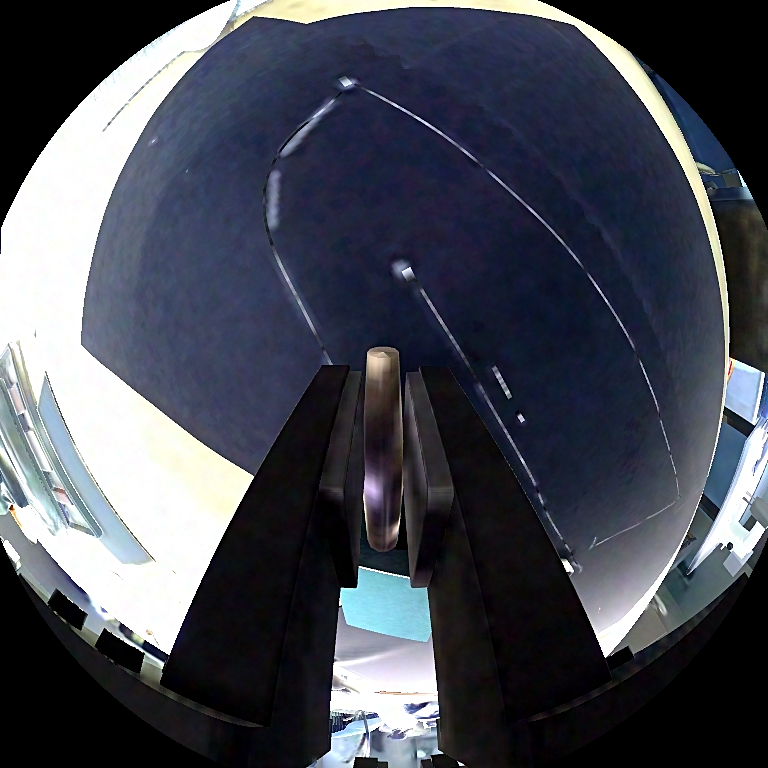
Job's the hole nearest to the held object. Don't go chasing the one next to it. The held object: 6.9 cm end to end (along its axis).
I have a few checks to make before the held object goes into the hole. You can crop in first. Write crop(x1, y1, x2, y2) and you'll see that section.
crop(320, 430, 490, 600)
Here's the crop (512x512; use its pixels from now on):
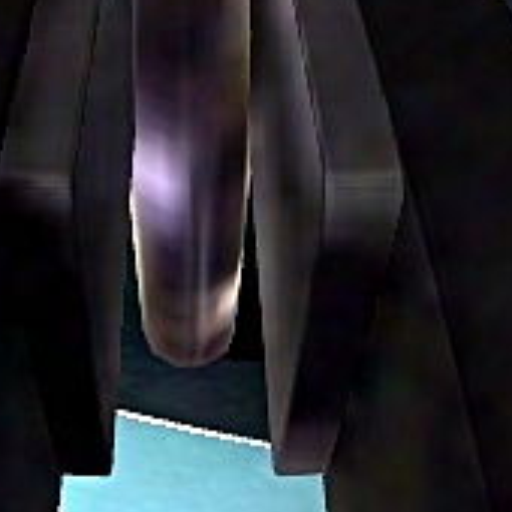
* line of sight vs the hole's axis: 39°
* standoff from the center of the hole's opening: 1.3 mm
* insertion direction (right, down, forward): [0.00, 0.94, 0.34]
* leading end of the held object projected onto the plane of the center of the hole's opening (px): [189, 336]

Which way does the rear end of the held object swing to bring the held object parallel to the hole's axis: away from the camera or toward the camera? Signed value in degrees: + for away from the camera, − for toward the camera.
8
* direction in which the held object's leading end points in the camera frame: [0.00, 0.88, 0.47]
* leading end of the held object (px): [189, 329]
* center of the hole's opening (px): [245, 319]
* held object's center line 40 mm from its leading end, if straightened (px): [189, 49]

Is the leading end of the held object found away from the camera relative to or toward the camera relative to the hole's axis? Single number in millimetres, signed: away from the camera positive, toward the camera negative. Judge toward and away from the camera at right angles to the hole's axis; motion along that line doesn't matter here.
-2.8

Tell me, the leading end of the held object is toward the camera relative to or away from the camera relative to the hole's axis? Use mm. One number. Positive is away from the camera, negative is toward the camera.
-2.8
